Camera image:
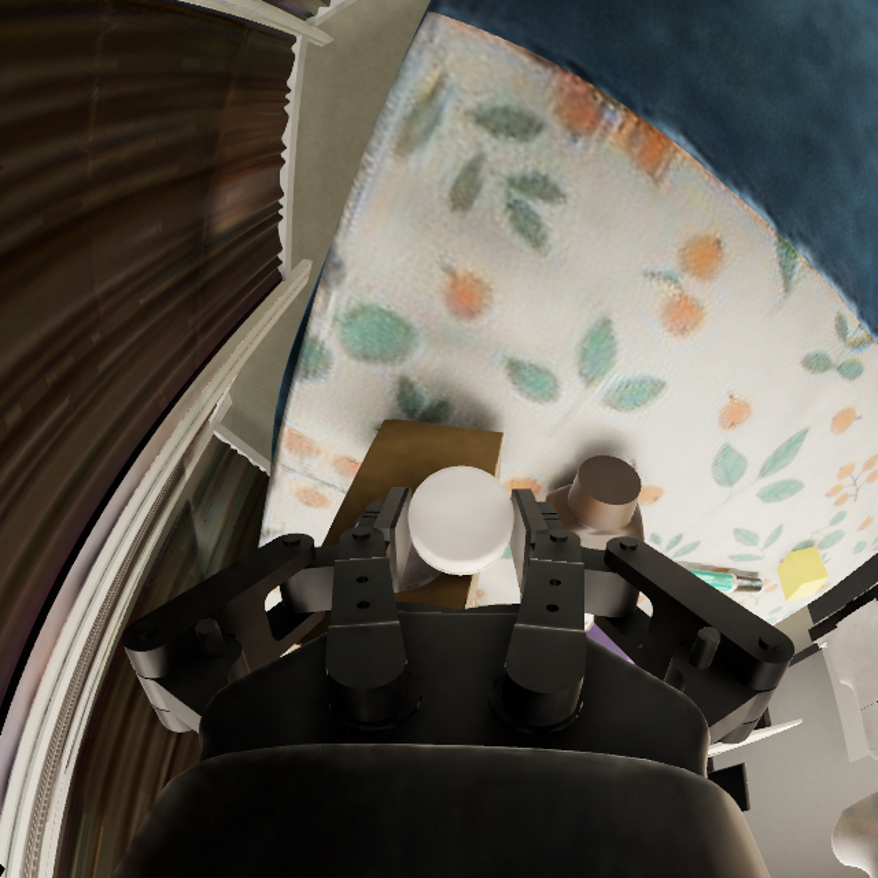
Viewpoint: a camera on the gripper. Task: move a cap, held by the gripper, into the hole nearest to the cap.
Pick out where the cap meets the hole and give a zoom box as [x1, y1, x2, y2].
[250, 360, 660, 770]
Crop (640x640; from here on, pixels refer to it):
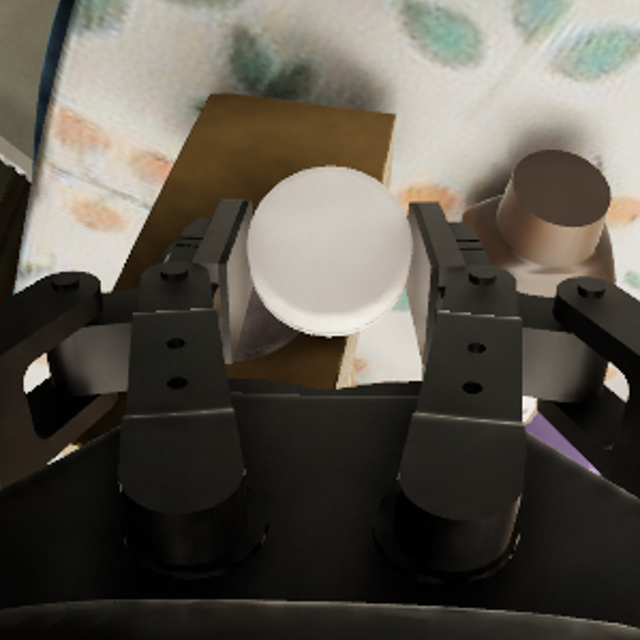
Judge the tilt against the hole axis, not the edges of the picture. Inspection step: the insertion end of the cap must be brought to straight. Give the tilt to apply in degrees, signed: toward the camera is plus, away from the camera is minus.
20.4°
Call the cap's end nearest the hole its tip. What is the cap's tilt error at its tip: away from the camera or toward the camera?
The tip is off by 20.4° away from the camera.
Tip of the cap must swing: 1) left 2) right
1
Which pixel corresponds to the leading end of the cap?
(329, 258)
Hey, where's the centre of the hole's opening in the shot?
(233, 285)
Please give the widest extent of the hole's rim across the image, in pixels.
160 px
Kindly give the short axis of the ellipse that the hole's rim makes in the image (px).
131 px
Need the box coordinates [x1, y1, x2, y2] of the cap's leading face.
[250, 184, 409, 337]
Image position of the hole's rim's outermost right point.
(313, 276)
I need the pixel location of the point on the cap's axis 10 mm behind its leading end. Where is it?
(329, 246)
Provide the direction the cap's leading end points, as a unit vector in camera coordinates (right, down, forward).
[0.05, 0.45, 0.89]
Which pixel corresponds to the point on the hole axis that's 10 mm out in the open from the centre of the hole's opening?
(228, 261)
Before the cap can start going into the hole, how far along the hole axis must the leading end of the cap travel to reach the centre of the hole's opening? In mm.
9.4 mm
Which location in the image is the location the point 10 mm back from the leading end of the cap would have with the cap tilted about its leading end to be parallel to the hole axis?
(329, 232)
